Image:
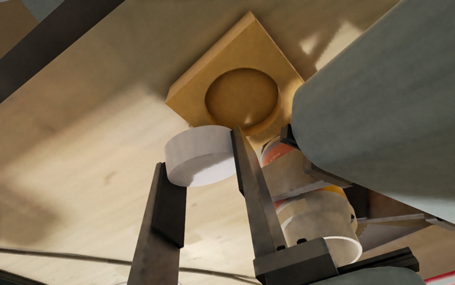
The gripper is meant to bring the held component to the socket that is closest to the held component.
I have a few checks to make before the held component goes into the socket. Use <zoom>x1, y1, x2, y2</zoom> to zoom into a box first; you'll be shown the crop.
<zoom>80, 0, 350, 270</zoom>
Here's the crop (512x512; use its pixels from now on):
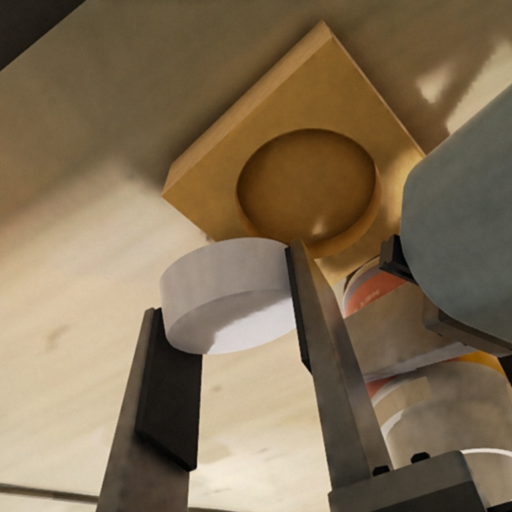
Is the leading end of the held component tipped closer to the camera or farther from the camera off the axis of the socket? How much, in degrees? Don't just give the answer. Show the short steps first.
If it were straight, the held component would be seen about 38° from end-on
It's seen about 62° from end-on
Its rear end leans 62 - 38 = 24° farther from the camera, so its leading end points closer to the camera
Answer: 24° closer
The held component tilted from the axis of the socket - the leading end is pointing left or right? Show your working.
Leading end at [229, 278]
10 mm back along its center line: [235, 301]
If it were straight, that would be at [228, 295]
The difference has a component of 5.9 px right
At about 2.77 px/mm, that's 5.9 / 2.77 = 2.1 mm
Its rear end leans asin(2.1 / 10) = 12° that way, so its leading end points left
Answer: left
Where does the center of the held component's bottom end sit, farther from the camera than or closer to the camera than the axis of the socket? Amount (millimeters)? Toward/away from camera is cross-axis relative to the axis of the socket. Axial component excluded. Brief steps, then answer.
Leading end at [229, 278], socket at [308, 199]
Gap along the axis ≈ 15.7 mm
Pushed straight in, it lands at [231, 253]
Its miss has a component of 51.3 px farther from the camera
Scale that way ≈ 2.21 px/mm
Offset = 51.3 / 2.21 = 23.2 mm
Answer: 23.2 mm farther
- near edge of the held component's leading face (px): [230, 239]
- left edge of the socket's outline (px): [235, 202]
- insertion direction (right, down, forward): [-0.04, -0.60, 0.80]
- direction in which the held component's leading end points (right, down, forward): [-0.25, -0.85, 0.46]
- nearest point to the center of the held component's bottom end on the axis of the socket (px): [312, 222]
